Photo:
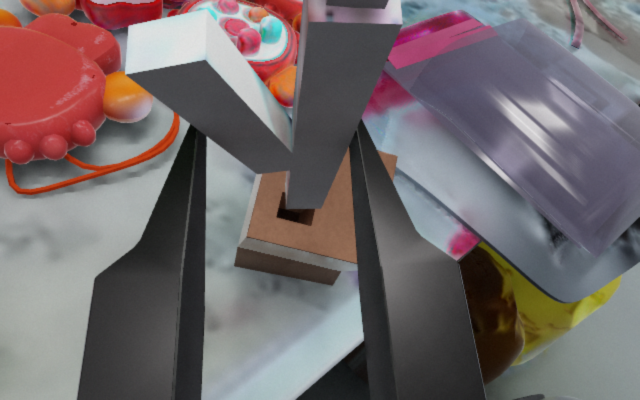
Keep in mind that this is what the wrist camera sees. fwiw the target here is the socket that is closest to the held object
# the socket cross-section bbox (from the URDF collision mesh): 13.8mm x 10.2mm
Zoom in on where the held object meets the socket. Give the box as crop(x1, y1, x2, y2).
crop(230, 110, 380, 260)
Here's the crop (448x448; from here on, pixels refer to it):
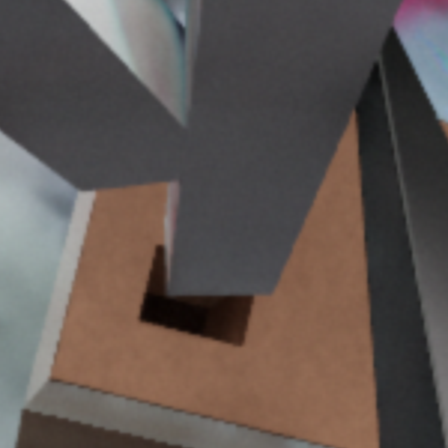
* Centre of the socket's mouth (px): (199, 295)
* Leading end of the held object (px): (218, 258)
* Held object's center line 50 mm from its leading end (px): (279, 71)
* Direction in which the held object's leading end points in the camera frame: [-0.12, 0.25, 0.96]
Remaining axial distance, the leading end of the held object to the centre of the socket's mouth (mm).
Unclear when looking along the axis: probably 26 to 45 mm. A look from the side would help.
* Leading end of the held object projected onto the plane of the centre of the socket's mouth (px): (167, 303)
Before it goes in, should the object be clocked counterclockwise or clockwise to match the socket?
clockwise
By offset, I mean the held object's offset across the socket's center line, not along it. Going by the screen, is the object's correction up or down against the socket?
The correction is up on the screen.
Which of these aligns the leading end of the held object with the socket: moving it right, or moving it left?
Right
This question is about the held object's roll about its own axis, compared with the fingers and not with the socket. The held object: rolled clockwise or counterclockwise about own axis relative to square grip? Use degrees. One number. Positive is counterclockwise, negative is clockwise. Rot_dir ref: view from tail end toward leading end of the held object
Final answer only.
-1
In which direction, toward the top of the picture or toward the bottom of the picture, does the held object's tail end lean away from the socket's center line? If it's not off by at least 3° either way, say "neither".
Up
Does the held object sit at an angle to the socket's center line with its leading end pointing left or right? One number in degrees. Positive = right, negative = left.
7
